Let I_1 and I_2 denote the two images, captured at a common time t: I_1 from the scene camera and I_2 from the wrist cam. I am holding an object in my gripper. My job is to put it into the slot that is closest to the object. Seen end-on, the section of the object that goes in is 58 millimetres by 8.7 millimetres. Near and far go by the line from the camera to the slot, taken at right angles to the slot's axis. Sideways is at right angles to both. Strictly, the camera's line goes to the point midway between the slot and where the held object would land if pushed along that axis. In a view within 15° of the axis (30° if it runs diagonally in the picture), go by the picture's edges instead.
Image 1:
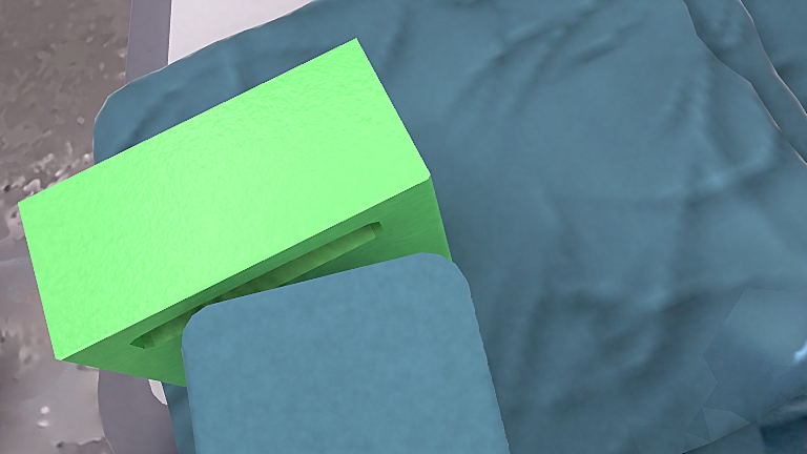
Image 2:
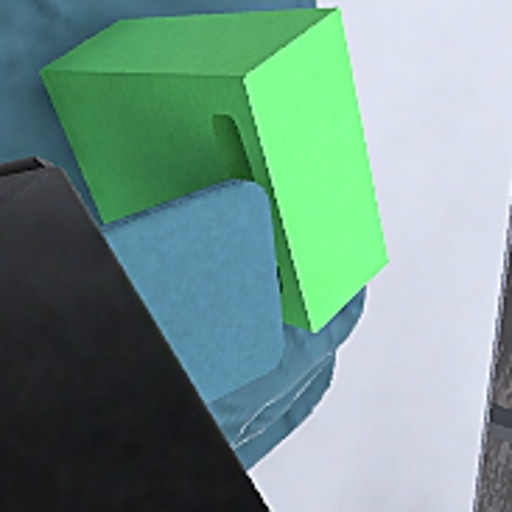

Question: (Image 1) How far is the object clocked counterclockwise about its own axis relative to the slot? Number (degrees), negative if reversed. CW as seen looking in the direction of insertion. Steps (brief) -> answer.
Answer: Across its leading end, its midline runs from (198, 310) to (441, 250)
Matched to the slot, that would run from (195, 310) to (441, 251)
So it's rolled about 3° counterclockwise
=> 3
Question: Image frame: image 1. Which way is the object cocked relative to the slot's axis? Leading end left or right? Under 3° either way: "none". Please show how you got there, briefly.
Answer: Leading end at (317, 281)
20 mm back along its center line: (336, 382)
If it were straight, that would be at (356, 373)
The difference has a component of 21.5 px left
At about 5.34 px/mm, that's 21.5 / 5.34 = 4.0 mm
Its tail end leans asin(4.0 / 20) = 12° that way, so its leading end points right
=> Right
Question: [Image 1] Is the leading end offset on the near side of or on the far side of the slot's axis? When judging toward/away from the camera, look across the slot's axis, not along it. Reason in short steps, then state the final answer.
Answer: Image 1: leading end at (317, 281), slot at (259, 285)
Image 2: leading end at (269, 272), slot at (250, 208)
Let g be the gap along the axis, d the offset away from image 1's camera, and s the offset to the right in image 1
s ≈ 11.2 mm
In image 1 it looks 3.3 mm out along the axis: 0.93 g + 0.37 d - 0.02 s = 3.3
In image 2 it looks 17.1 mm across the axis (down is positive): -0.74 d + 0.68 s = 17.1
Solving: g = 8.9 mm, d = -12.8 mm
=> Near side
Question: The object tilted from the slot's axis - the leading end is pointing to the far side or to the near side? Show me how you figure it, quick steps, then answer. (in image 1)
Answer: If it were straight, the object would be seen about 70° from end-on
It's seen about 80° from end-on
Its tail end leans 80 - 70 = 10° to the far side, so its leading end points to the near side
=> Near side
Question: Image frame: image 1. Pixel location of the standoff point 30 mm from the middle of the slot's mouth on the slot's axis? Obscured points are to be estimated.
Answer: (309, 414)
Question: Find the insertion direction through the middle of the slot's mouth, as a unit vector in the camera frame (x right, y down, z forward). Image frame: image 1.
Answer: [-0.42, -0.83, 0.36]
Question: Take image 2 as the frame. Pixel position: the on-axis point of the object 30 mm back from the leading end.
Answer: (182, 310)
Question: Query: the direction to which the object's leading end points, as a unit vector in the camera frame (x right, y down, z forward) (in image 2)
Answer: [0.86, -0.35, 0.38]
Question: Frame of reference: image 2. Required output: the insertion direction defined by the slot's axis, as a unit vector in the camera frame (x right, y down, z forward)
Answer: [0.72, -0.59, 0.37]
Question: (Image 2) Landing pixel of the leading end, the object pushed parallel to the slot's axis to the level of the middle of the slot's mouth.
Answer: (289, 254)
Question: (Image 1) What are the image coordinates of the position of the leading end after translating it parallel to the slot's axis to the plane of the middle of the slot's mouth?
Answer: (301, 243)
